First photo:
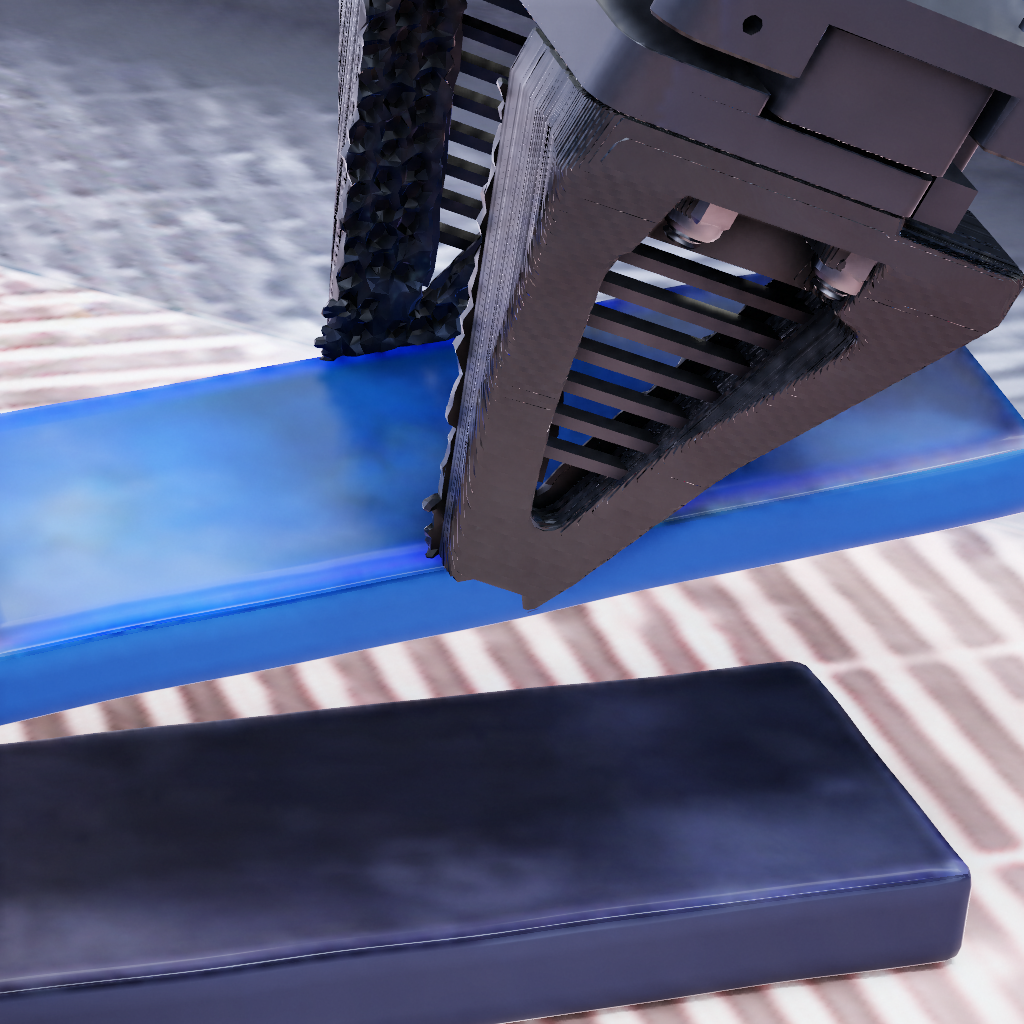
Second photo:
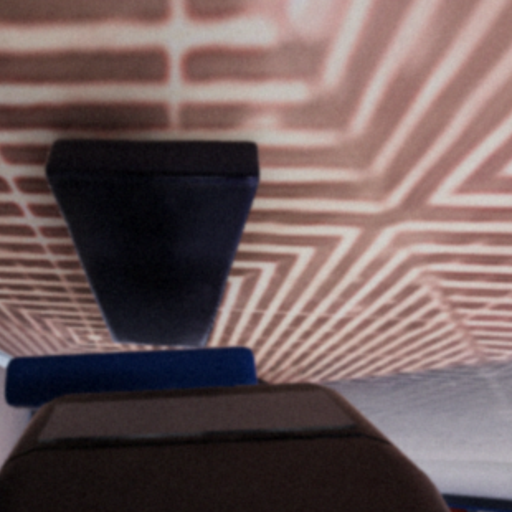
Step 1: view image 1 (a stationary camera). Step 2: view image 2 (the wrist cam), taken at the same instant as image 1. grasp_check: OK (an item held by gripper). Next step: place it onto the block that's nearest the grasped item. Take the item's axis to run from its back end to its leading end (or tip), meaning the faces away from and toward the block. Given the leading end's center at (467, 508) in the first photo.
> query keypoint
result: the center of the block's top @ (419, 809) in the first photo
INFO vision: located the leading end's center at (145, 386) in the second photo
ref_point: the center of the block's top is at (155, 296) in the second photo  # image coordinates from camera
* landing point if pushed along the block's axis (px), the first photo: (448, 804)
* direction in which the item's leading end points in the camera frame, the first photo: [0.02, 0.82, 0.57]

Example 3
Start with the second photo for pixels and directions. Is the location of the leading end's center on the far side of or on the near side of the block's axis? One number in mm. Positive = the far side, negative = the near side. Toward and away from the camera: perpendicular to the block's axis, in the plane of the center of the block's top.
-4.4

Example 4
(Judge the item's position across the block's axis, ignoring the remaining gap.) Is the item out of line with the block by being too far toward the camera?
Yes

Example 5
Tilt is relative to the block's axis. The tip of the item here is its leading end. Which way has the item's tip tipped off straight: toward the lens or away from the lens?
Toward the lens, by 7°.

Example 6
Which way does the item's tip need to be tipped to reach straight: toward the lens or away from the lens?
Away from the lens, by 7°.

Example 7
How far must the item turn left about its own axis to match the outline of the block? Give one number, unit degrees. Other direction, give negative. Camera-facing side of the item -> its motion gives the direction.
0

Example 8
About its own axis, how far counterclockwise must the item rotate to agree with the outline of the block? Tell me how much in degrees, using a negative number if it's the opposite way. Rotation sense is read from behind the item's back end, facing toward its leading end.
0
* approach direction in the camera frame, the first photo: [-0.06, 0.90, 0.43]
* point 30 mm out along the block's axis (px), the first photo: (430, 619)

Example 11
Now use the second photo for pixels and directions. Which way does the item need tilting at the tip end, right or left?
Right

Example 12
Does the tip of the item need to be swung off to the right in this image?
Yes.
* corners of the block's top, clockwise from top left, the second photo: (40, 172), (262, 175), (206, 350), (112, 344)

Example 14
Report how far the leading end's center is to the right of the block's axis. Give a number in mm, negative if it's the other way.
-0.8

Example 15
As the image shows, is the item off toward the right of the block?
No
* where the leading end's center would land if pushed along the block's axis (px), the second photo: (154, 291)
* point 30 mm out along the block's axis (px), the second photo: (150, 353)

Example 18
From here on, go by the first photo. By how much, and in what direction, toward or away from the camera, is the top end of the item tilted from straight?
9° toward the camera
